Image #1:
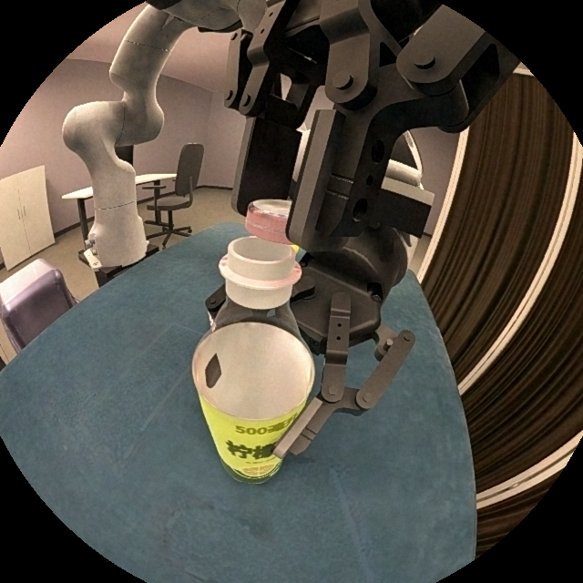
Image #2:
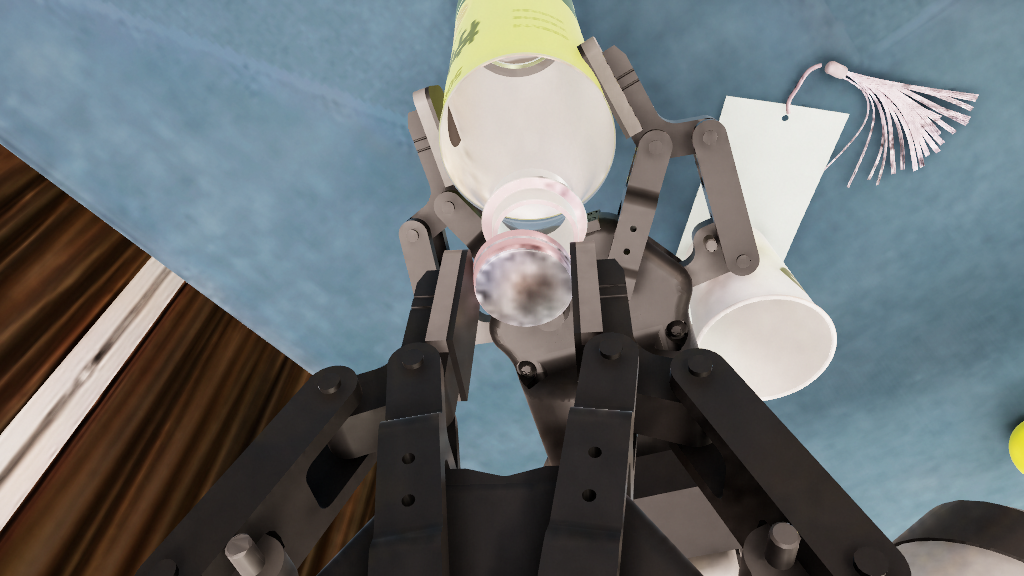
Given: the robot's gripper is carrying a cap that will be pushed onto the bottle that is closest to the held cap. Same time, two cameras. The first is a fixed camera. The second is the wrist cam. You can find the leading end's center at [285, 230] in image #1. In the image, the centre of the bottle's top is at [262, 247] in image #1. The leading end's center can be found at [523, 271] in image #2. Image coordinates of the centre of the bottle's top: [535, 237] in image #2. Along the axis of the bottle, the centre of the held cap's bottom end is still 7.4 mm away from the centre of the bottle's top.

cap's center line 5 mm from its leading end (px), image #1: [287, 216]
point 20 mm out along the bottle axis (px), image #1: [268, 192]
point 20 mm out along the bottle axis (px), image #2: [534, 278]
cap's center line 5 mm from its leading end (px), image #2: [522, 282]
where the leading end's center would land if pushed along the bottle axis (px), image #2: [523, 257]
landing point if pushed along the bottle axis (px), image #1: [282, 249]
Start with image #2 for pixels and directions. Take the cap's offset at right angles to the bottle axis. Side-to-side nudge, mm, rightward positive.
3.1 mm
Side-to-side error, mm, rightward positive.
-3.1 mm
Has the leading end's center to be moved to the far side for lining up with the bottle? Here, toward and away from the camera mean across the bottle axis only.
no
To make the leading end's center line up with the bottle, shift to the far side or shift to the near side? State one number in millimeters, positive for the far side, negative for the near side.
-6.8
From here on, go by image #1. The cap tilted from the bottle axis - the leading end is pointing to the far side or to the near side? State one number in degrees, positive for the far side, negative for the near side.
0
